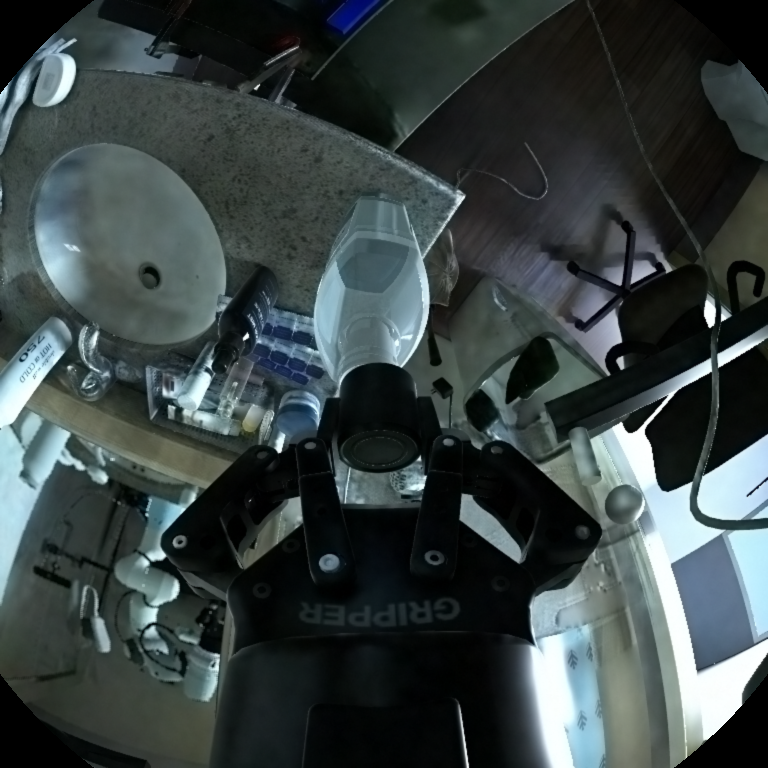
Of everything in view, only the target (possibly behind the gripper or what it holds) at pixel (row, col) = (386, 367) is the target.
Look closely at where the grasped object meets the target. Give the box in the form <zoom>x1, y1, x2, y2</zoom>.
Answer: <zoom>270, 330, 450, 510</zoom>
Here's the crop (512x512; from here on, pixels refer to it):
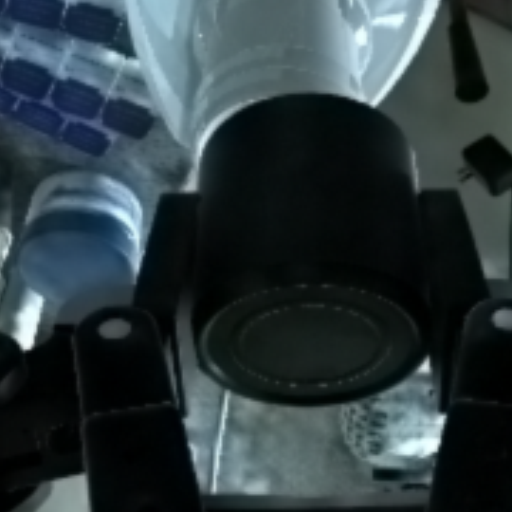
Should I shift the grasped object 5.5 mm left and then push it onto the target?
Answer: Yes. It's already straight, so go ahead.
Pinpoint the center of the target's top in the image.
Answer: [278, 160]
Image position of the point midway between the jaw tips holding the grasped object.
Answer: [308, 232]
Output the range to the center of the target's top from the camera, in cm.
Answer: 18.6 cm
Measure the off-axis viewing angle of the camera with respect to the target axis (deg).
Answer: 44 degrees
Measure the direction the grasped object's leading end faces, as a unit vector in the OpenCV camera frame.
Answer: [-0.02, -0.71, 0.71]
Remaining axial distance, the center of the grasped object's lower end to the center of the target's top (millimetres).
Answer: 4.9 mm
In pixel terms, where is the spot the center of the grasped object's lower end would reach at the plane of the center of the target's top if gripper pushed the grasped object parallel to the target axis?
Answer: [306, 153]
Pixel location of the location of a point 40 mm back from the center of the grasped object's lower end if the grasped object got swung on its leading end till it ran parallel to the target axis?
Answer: [309, 342]
